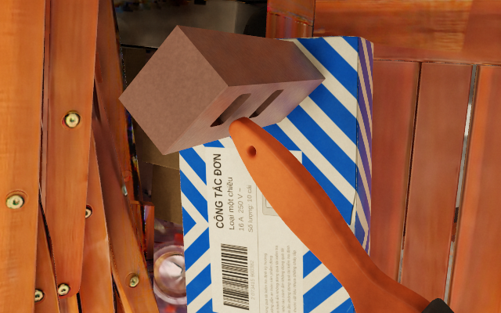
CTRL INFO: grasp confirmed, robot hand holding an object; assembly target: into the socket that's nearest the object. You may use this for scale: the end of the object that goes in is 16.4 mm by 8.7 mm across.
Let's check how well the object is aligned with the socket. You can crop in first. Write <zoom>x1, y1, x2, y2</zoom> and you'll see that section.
<zoom>130, 60, 340, 270</zoom>
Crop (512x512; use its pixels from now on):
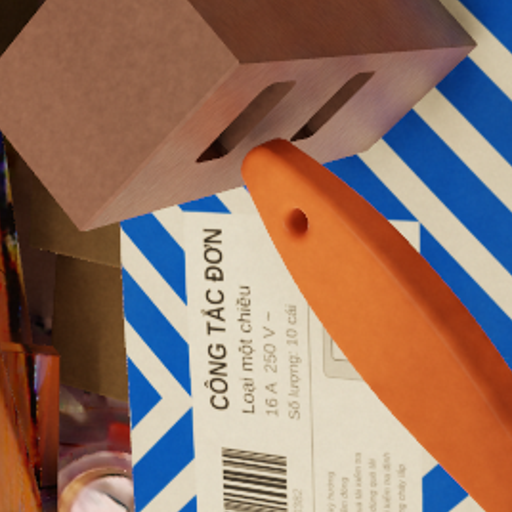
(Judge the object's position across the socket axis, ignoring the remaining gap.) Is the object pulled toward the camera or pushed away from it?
pushed
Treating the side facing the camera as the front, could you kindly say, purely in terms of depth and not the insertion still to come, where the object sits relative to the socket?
Behind it
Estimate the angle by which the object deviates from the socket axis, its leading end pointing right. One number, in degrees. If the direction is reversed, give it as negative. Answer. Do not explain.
1
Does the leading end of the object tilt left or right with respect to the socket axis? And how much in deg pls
1° right
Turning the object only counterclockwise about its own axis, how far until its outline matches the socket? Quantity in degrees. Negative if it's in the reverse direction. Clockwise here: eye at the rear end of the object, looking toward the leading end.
-17
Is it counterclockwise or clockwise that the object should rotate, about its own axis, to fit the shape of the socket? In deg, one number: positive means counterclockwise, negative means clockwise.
-17
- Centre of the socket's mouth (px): x=246, y=121
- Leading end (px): x=256, y=148
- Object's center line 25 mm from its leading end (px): x=343, y=257
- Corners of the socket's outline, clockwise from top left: x=268, y=83, x=300, y=79, x=225, y=156, x=190, y=164
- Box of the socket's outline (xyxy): [190, 79, 300, 164]
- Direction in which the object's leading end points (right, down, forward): [-0.62, -0.77, 0.16]
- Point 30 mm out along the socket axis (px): x=358, y=257
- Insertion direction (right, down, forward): [-0.63, -0.76, 0.15]
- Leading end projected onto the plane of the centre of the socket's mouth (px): x=248, y=138
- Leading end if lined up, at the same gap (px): x=254, y=132
